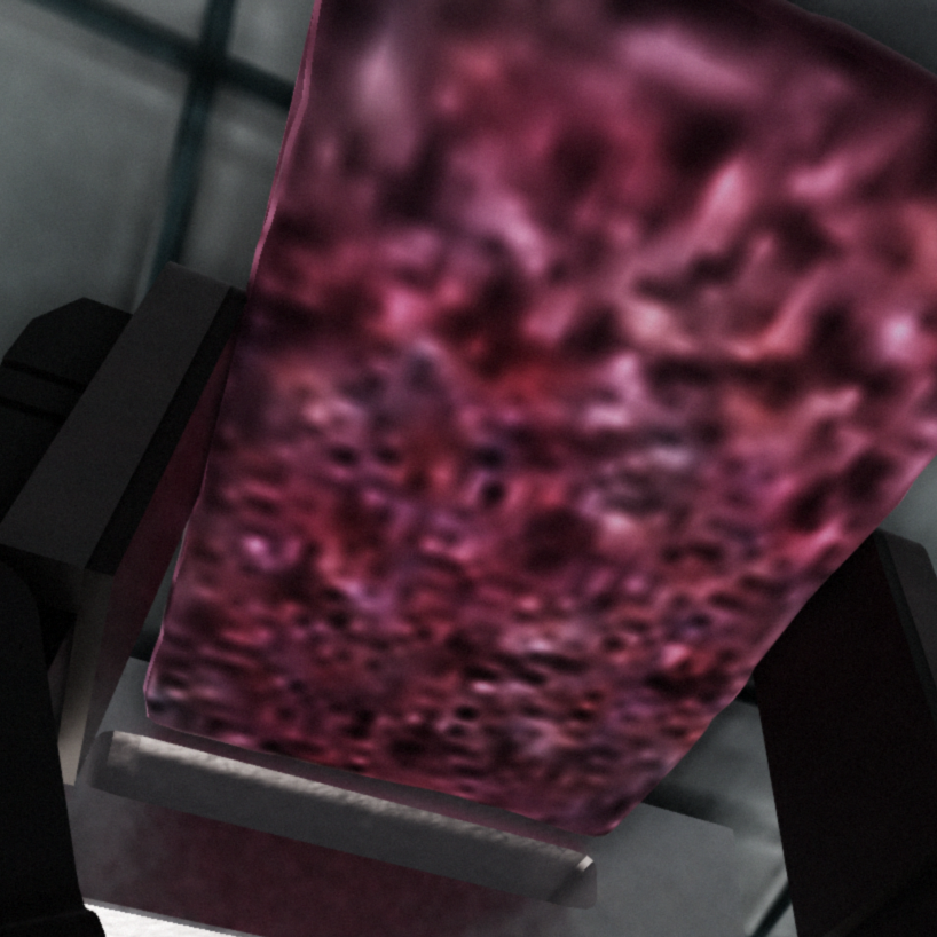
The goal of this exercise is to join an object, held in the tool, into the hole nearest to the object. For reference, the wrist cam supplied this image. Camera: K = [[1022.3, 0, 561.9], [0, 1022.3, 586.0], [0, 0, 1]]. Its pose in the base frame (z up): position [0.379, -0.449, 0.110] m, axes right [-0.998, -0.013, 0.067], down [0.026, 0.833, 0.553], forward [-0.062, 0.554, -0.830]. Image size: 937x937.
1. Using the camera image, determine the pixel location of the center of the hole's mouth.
(360, 824)
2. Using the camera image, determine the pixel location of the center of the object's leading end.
(390, 774)
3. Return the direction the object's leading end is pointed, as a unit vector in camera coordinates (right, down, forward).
[-0.41, 0.66, 0.62]
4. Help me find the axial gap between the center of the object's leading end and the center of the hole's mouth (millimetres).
3
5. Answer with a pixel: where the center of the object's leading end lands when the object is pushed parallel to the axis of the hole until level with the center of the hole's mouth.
(384, 785)
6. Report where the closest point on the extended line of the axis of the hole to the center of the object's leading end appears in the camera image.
(366, 813)
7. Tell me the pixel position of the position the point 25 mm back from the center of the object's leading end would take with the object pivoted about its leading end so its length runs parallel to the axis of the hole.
(461, 655)
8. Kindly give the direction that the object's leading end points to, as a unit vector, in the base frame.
[0.39, 0.90, -0.18]
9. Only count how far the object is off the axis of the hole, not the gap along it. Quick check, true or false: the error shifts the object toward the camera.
False
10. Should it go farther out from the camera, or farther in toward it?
Farther in toward the camera, 7 mm.
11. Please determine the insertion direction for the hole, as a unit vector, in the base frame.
[0.39, 0.89, -0.21]
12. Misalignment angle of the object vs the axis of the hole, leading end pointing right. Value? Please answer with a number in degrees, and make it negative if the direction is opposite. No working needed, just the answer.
+1
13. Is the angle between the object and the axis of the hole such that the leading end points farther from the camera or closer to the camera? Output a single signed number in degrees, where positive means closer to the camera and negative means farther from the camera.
+2
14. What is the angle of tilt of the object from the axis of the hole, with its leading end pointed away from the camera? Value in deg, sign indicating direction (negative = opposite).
-2
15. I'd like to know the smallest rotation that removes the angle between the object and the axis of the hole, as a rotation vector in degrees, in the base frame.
[-2, 1, 0]
